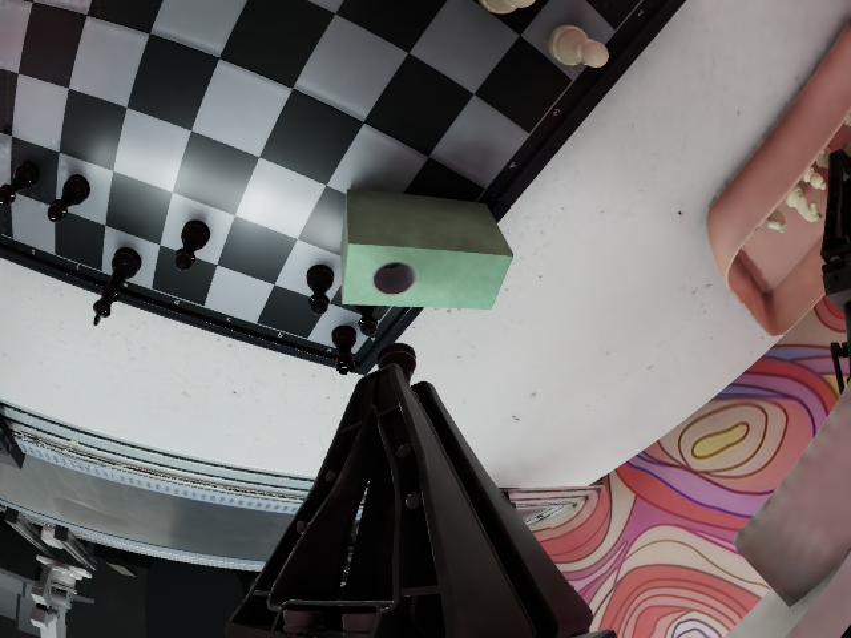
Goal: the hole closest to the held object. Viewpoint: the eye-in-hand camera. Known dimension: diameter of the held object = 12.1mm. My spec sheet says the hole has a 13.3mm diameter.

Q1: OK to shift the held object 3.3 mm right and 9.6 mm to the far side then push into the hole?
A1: No. That move goes the wrong way. Shift the held object 3.3 mm right and 9.6 mm to the near side. Then guide it straight in.
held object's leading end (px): (395, 355)
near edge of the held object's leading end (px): (393, 342)
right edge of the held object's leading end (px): (415, 351)
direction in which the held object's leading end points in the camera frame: [-0.19, -0.69, 0.70]
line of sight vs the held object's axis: 50 degrees
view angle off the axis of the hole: 40 degrees
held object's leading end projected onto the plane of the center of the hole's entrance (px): (387, 301)
